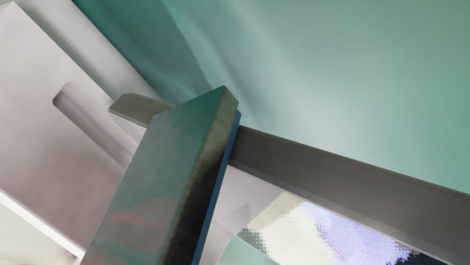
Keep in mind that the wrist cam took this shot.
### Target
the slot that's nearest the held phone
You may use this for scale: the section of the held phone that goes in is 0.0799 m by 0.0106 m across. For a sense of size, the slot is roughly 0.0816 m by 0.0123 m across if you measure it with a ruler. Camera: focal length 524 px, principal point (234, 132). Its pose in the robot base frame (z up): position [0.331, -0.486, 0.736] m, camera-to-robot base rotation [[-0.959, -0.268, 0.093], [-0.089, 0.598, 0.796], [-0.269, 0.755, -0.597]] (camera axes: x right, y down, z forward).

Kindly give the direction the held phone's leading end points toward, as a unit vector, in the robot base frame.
[0.62, 0.61, -0.49]
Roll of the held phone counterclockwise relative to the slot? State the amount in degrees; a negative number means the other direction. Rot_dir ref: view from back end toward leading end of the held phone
-1
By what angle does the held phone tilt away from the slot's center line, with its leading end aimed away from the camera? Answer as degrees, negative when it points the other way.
11
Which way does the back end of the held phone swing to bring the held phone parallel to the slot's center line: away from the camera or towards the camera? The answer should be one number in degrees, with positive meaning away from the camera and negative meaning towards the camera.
11
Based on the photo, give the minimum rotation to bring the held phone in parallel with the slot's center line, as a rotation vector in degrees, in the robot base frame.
[8, -11, -4]
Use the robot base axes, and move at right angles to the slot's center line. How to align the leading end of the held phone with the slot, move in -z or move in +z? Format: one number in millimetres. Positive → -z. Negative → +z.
-3.9
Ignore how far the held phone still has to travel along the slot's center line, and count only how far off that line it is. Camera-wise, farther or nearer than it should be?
Farther
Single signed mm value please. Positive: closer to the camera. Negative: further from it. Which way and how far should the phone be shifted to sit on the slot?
9.7
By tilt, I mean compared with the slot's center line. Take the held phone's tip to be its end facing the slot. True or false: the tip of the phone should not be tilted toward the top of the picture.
True
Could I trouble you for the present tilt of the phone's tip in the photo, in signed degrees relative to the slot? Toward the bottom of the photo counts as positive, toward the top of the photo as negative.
-10°
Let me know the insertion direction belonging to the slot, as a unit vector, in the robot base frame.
[0.74, 0.61, -0.27]
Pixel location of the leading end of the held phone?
(177, 165)
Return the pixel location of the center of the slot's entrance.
(133, 157)
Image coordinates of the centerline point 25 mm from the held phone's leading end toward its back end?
(207, 181)
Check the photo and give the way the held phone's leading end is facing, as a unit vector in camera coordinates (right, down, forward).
[-0.52, -0.17, 0.84]
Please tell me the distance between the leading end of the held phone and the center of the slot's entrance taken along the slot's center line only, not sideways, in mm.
17.5
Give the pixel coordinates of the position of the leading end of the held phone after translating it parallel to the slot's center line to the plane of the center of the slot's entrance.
(152, 162)
